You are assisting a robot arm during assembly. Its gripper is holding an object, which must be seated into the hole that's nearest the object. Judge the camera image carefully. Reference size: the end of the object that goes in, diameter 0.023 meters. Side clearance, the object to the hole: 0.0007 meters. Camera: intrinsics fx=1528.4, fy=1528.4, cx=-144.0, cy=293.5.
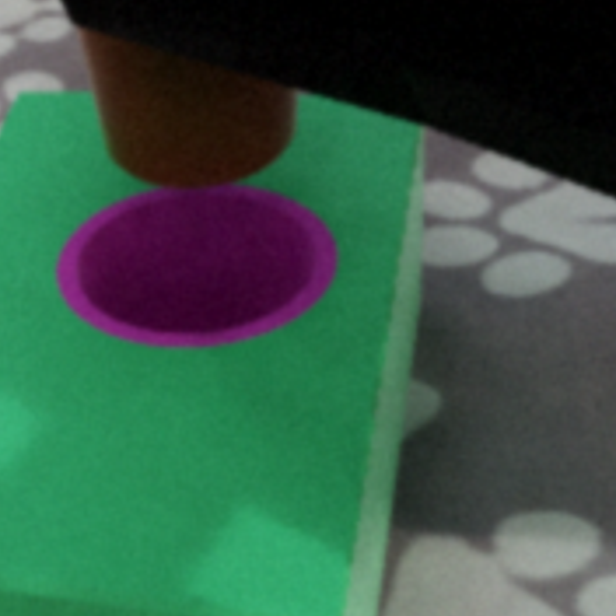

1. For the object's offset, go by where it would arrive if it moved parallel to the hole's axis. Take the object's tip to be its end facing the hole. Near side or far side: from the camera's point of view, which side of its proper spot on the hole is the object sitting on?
Far side

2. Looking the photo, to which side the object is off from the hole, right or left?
Right

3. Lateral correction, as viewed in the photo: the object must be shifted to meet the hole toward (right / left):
Left

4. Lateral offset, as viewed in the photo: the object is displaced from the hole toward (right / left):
Right
